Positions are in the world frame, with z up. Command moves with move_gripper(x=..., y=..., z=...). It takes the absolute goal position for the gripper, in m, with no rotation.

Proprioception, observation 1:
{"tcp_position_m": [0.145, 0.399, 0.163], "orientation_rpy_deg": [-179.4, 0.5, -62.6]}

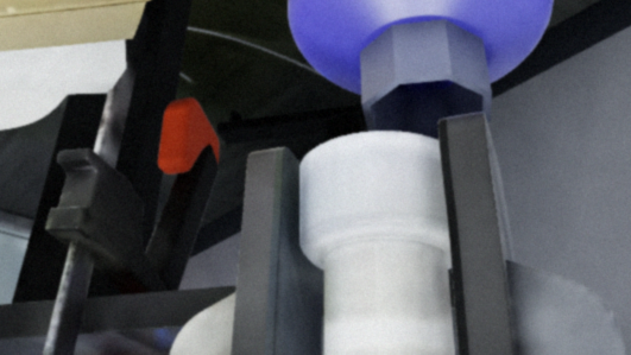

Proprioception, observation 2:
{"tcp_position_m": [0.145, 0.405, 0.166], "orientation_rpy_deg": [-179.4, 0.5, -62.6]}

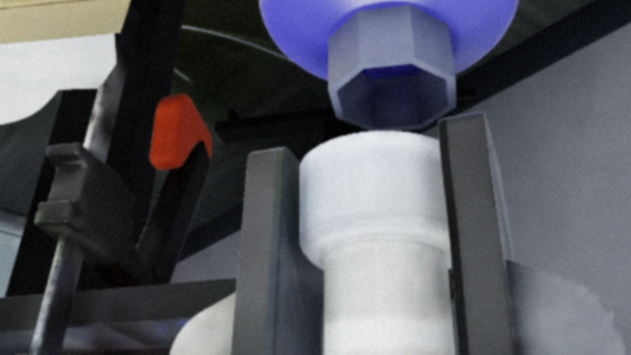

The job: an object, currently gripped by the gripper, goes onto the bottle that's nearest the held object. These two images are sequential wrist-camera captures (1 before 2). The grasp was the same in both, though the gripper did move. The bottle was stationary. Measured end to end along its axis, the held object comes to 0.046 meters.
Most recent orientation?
[-179.4, 0.5, -62.6]

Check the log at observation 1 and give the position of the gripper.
[0.145, 0.399, 0.163]
